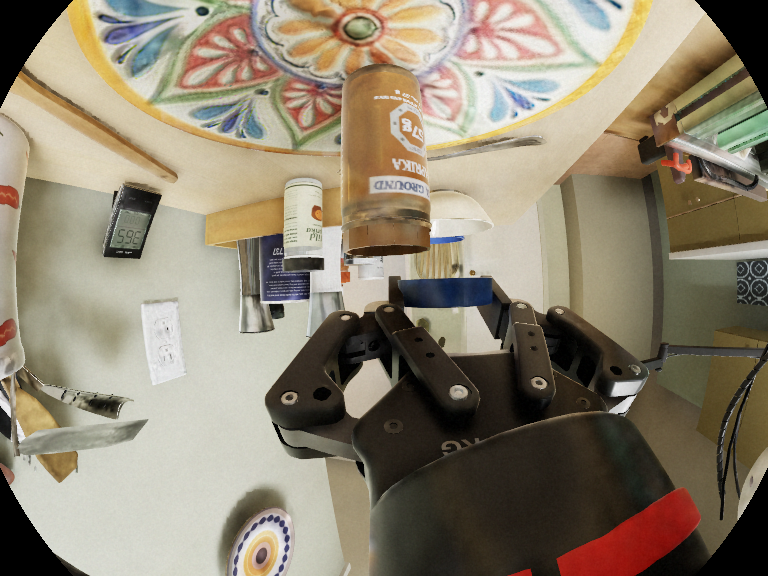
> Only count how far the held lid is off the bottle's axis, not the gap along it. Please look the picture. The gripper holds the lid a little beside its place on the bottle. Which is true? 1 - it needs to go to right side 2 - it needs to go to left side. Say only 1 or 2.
2
